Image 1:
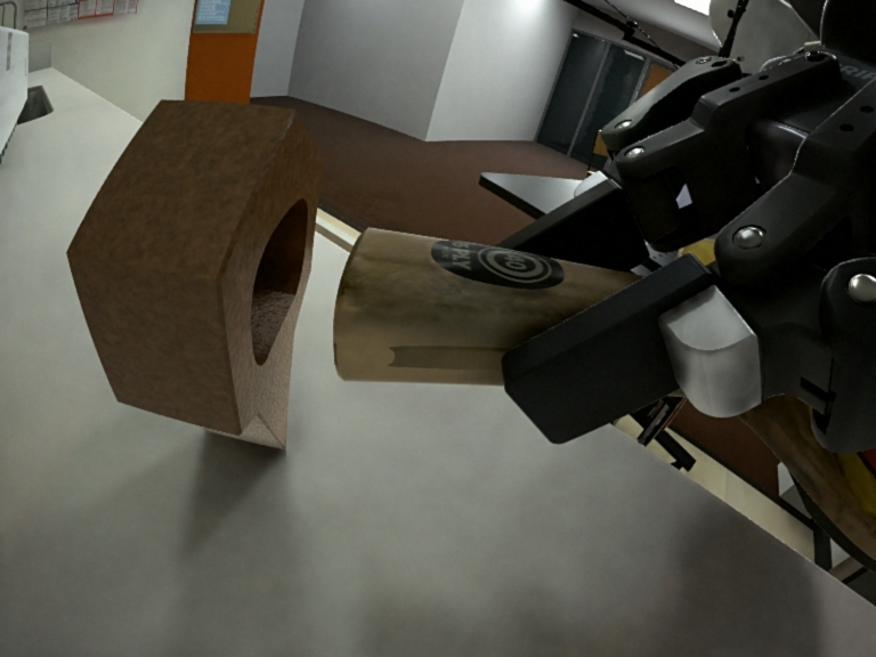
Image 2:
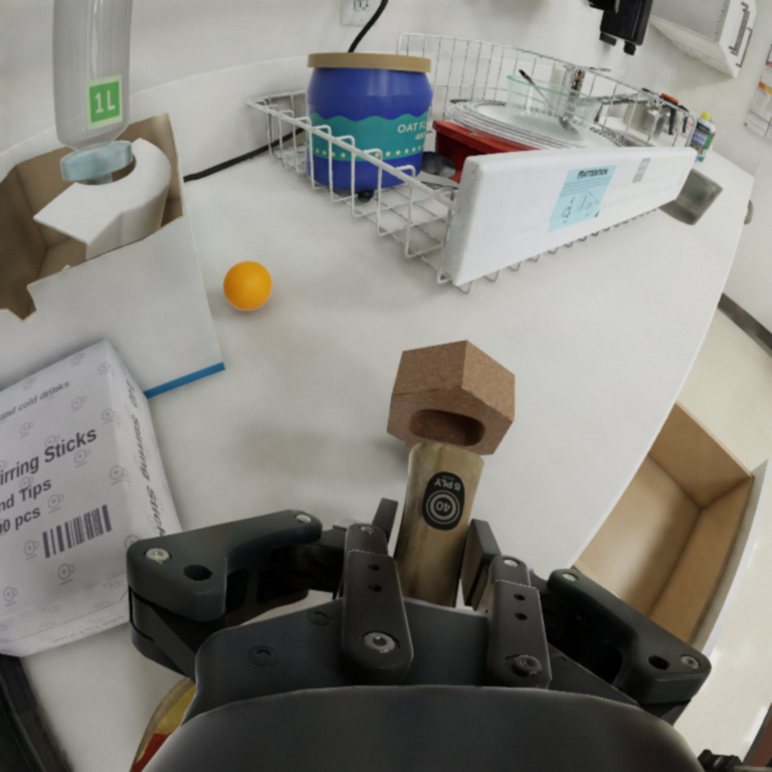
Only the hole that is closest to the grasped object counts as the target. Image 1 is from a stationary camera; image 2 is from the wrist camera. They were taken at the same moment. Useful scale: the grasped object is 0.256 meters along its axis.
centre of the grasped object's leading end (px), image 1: (349, 296)
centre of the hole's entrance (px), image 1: (282, 273)
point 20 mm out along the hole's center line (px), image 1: (382, 292)
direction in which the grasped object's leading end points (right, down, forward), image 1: [-0.99, -0.12, -0.04]
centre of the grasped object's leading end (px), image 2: (447, 459)
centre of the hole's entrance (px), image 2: (446, 427)
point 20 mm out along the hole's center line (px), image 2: (440, 466)
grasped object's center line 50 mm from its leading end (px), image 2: (425, 560)
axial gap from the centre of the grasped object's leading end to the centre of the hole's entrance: 13.5 mm
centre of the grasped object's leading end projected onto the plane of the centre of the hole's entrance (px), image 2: (450, 434)
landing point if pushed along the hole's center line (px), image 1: (286, 284)
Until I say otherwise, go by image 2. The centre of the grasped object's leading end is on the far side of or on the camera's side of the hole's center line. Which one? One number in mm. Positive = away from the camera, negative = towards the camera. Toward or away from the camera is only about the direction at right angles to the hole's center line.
+4.8
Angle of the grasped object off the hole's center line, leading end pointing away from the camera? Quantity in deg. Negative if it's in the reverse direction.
+8
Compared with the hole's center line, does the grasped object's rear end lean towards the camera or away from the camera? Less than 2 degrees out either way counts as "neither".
towards
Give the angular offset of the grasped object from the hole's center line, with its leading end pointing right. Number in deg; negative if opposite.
+2
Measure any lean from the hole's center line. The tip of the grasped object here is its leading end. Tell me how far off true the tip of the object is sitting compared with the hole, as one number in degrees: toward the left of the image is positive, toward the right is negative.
-2°
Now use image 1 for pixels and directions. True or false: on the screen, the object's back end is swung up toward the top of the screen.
True
